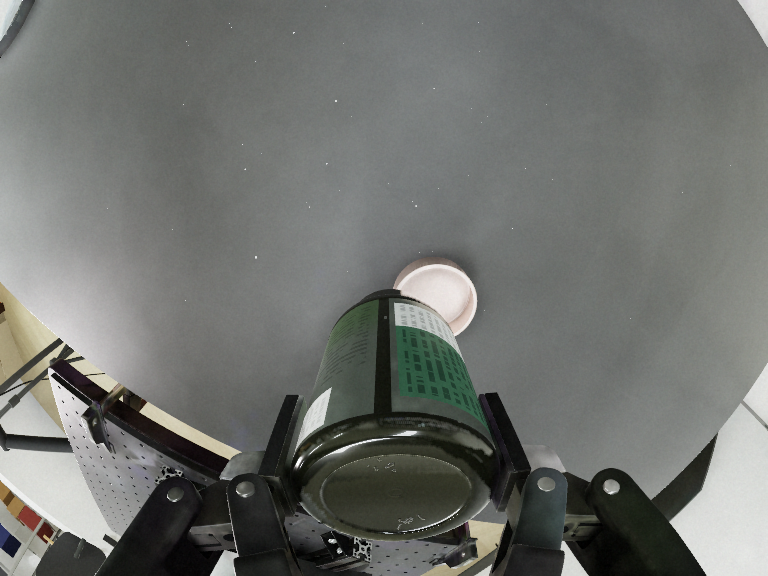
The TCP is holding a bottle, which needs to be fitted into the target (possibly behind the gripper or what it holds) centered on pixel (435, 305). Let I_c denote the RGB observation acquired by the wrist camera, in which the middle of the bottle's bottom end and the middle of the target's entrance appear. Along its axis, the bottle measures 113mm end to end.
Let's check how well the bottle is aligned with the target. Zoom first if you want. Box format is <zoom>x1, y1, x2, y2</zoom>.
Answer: <zoom>170, 136, 610, 576</zoom>
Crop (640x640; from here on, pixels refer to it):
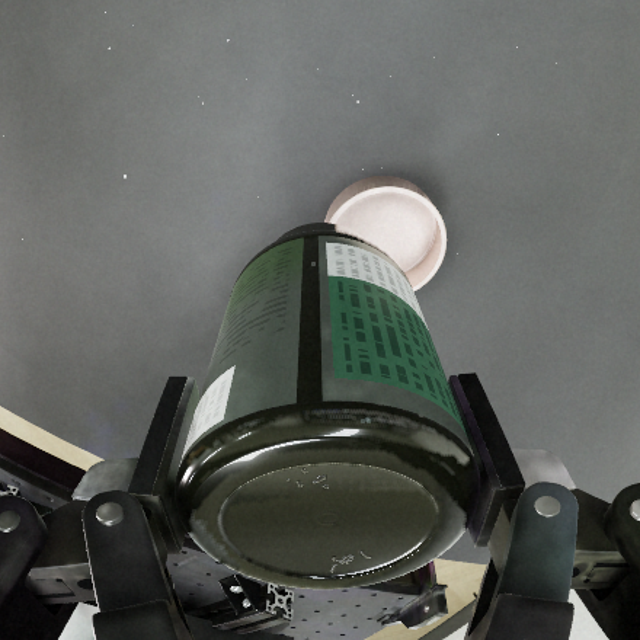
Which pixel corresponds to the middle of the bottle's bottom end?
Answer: [321, 279]
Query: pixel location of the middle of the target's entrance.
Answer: [386, 246]
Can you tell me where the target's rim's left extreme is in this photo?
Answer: [329, 255]
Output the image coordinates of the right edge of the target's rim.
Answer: [442, 237]
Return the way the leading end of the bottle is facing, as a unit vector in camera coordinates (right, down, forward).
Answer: [0.00, -0.35, 0.94]
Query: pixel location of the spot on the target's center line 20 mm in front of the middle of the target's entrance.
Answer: [392, 268]
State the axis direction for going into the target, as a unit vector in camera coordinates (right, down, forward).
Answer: [0.01, -0.37, 0.93]
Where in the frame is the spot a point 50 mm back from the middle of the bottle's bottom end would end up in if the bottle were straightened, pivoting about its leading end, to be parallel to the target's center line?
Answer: [322, 358]
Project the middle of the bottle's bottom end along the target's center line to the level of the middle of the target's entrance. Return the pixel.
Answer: [320, 257]
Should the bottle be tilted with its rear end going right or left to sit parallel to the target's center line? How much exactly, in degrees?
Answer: Left, 1°
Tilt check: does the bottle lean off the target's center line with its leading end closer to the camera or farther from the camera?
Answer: Farther
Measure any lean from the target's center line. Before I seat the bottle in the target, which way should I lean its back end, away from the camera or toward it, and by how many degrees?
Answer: Away from the camera, by 2 degrees.
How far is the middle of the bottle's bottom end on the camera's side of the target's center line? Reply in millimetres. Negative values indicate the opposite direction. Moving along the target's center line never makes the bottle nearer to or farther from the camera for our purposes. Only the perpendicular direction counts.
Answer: -0.4
